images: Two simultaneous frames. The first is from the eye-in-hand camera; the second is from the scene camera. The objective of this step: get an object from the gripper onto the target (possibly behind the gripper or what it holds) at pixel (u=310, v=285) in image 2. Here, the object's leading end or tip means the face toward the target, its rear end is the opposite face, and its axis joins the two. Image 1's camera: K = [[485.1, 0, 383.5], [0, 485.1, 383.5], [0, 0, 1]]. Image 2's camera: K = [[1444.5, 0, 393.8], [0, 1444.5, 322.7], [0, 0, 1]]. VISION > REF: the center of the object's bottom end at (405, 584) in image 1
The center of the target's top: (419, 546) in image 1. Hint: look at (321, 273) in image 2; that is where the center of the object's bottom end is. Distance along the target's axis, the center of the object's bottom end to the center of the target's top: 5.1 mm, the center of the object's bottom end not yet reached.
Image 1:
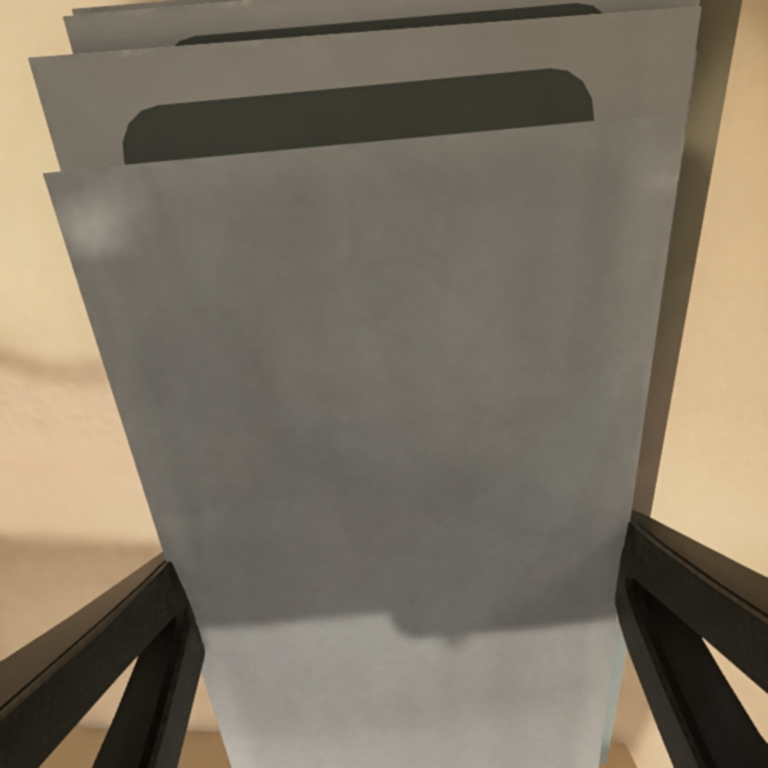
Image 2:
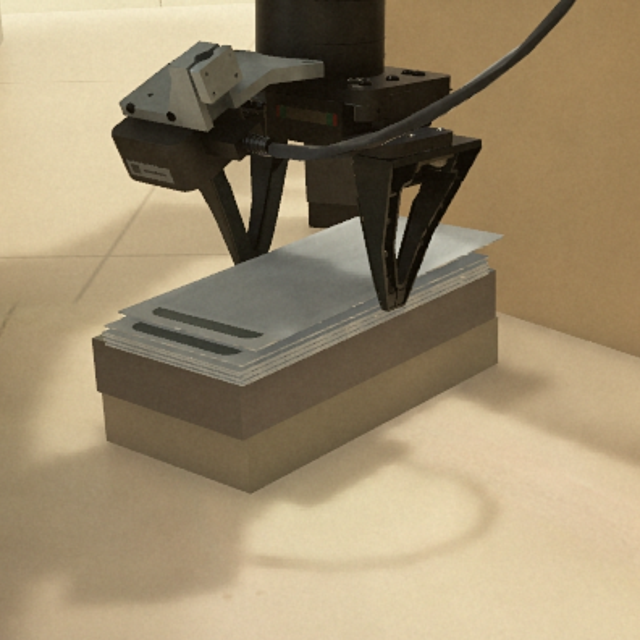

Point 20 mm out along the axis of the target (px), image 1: (431, 633)
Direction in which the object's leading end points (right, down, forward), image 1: [-0.03, -0.37, 0.93]
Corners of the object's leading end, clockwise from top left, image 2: (117, 313), (371, 213), (502, 238), (255, 351)
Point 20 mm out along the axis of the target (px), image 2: (308, 244)
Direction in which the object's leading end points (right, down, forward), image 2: [0.04, 0.93, 0.36]
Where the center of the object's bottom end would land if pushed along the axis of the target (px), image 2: (321, 284)
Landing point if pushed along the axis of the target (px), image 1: (403, 564)

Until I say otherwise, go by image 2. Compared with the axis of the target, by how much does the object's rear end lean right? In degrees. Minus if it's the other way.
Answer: -1

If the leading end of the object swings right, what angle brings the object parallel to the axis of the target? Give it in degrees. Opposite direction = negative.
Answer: -1

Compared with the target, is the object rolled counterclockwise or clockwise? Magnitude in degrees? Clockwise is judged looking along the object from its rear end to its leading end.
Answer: 0°

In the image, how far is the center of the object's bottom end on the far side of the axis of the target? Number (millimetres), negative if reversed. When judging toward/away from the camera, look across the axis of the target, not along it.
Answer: 0.9

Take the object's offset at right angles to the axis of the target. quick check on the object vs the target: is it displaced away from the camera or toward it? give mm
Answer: away from the camera, 0.9 mm

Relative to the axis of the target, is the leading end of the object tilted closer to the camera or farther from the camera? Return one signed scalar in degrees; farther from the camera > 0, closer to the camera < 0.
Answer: 1
